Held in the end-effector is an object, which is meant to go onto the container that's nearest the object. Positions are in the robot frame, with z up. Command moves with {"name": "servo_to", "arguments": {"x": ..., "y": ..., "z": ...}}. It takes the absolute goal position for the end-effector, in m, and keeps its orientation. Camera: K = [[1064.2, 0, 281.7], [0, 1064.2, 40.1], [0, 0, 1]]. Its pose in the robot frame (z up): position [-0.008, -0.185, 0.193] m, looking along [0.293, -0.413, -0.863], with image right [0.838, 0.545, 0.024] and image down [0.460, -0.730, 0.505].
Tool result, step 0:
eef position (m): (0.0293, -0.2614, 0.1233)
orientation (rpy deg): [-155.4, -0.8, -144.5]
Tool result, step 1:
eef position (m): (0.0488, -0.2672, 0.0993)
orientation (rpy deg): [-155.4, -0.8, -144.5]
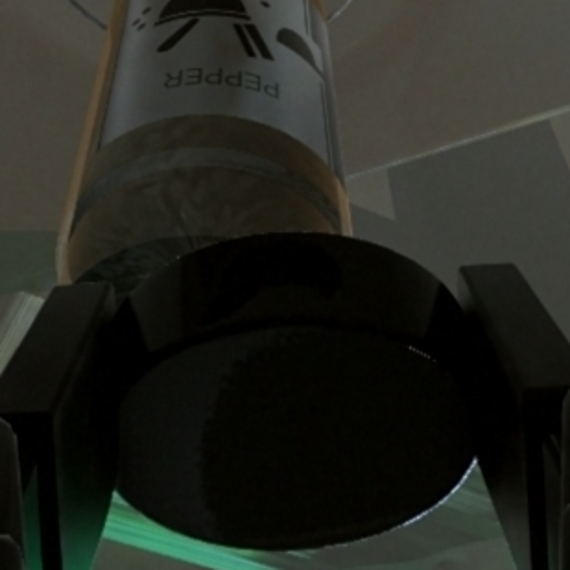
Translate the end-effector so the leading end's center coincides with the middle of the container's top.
{"name": "servo_to", "arguments": {"x": 0.0430, "y": -0.2786, "z": 0.0776}}
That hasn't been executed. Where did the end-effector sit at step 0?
(0.0293, -0.2614, 0.1233)
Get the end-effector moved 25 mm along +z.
{"name": "servo_to", "arguments": {"x": 0.0488, "y": -0.2672, "z": 0.1243}}
